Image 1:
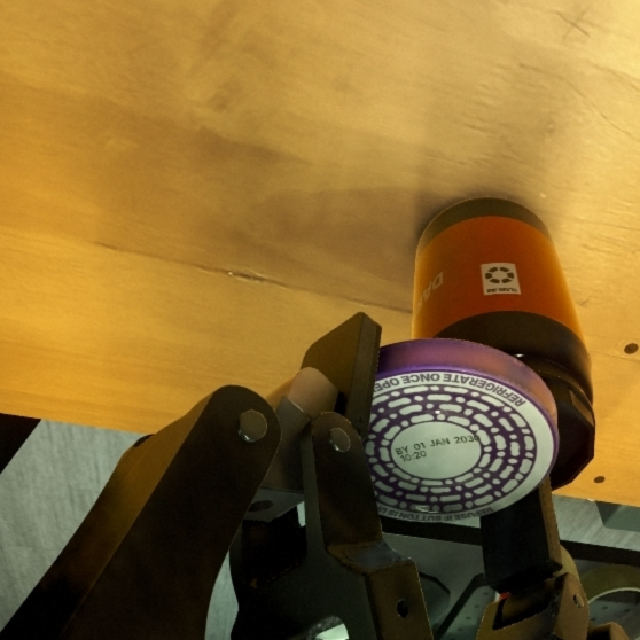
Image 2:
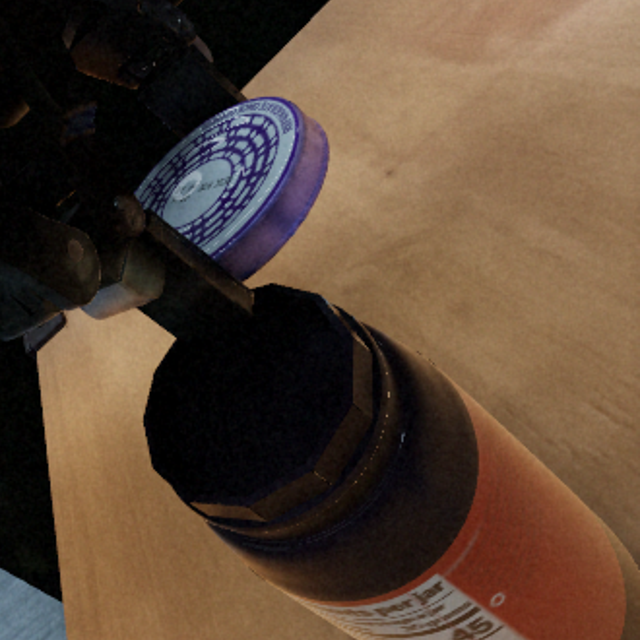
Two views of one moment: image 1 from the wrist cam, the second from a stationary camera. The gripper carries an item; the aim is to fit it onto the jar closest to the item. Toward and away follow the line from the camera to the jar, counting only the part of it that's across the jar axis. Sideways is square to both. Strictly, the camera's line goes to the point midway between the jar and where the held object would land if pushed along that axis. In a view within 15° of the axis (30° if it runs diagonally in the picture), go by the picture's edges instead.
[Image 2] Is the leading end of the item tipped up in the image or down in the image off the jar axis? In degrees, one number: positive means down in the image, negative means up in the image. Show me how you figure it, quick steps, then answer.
Leading end at (214, 210)
10 mm back along its center line: (190, 189)
If it were straight, that would be at (191, 188)
The difference has a component of 0.6 px down in the image
At about 3.72 px/mm, that's 0.6 / 3.72 = 0.2 mm
Its rear end leans asin(0.2 / 10) = 1° that way, so its leading end points up in the image
So: -1
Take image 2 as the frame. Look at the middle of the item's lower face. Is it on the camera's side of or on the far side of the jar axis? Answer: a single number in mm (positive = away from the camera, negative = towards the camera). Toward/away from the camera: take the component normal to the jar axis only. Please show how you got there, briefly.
Image 2: leading end at (214, 210), jar at (233, 383)
Image 1: leading end at (436, 427), jar at (510, 452)
Let g be the gap along the axis, d the offset away from image 2's camera, and s the offset downward in image 2
s ≈ -31.6 mm
In image 2 it looks 30.8 mm out along the axis: 0.74 g + 0.67 d + 0.1 s = 30.8
In image 1 it looks -19.6 mm across the axis (right is positive): -0.96 d - 0.29 s = -19.6
Solving: g = 18.8 mm, d = 30.0 mm
So: 30.0
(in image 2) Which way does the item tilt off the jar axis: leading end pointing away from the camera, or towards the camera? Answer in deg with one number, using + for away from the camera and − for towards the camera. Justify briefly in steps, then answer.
If it were straight, the item would be seen about 60° from end-on
It's seen about 60° from end-on
Its rear end leans 60 - 60 = 0°
So: 0
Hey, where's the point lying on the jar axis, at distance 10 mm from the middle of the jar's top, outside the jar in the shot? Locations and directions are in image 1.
(514, 477)
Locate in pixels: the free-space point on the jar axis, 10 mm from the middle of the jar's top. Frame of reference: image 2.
(206, 363)
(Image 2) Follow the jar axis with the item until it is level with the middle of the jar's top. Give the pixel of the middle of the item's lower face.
(257, 248)
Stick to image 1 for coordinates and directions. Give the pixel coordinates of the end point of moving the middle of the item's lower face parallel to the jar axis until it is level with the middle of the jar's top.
(436, 379)
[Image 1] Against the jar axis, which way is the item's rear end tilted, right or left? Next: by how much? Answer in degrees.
Left, 1°
